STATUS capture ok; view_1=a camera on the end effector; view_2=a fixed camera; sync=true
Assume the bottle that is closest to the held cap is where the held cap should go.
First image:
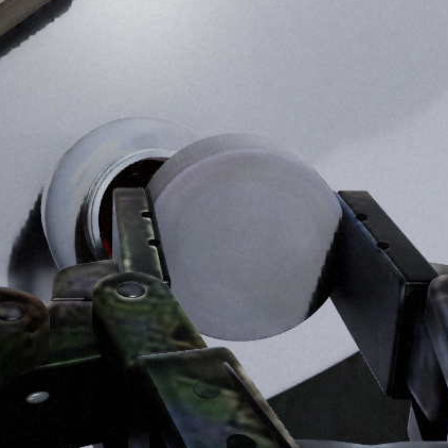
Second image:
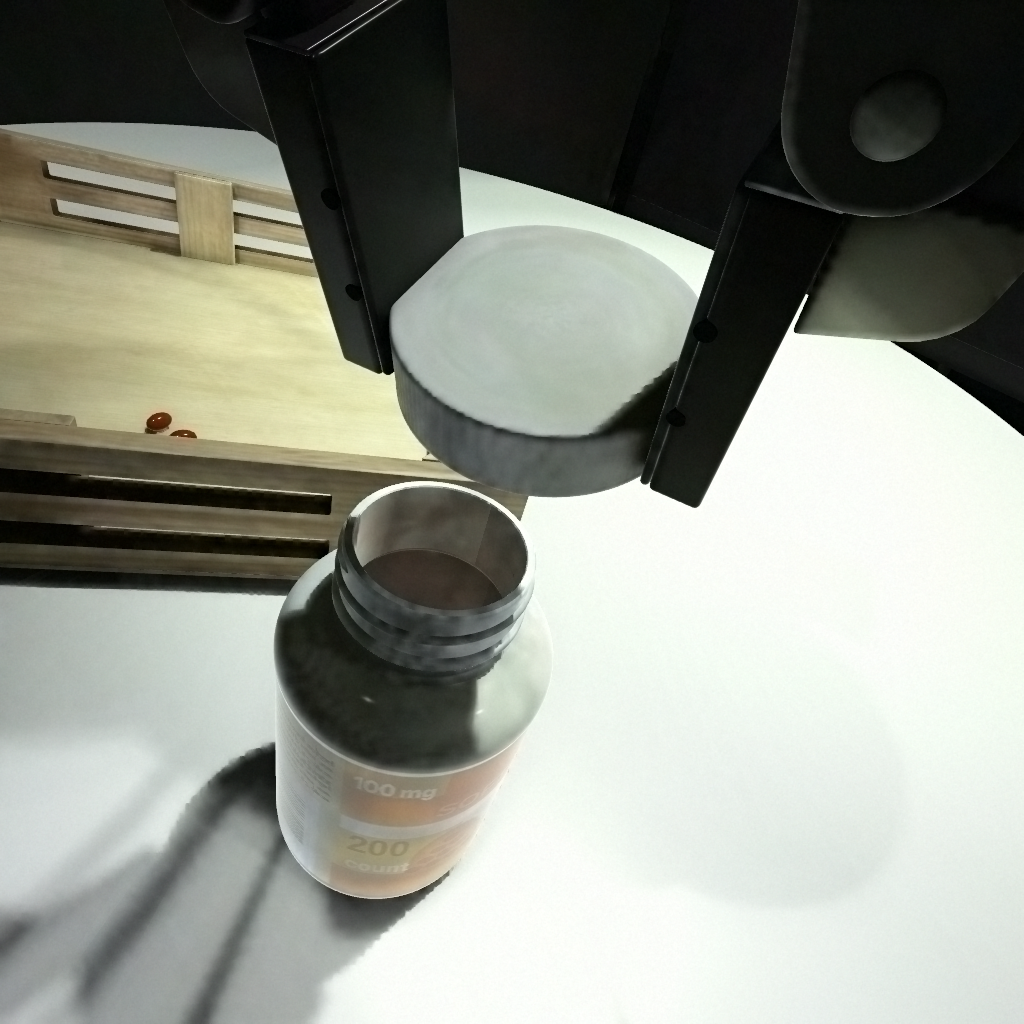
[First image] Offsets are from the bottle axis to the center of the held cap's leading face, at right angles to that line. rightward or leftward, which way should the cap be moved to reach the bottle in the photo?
leftward

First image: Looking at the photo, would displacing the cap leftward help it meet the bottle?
Yes

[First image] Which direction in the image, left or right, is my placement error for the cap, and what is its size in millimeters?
Right, 8.9 mm

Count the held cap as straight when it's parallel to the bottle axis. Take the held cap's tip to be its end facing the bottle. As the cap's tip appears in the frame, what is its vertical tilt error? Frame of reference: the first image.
Tip tilted up

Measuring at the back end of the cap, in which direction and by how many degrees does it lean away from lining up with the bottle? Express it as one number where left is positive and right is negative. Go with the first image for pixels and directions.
+2.5°

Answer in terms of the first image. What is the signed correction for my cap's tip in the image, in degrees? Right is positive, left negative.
-2.5°

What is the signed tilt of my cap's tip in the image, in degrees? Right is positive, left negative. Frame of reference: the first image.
2.5°
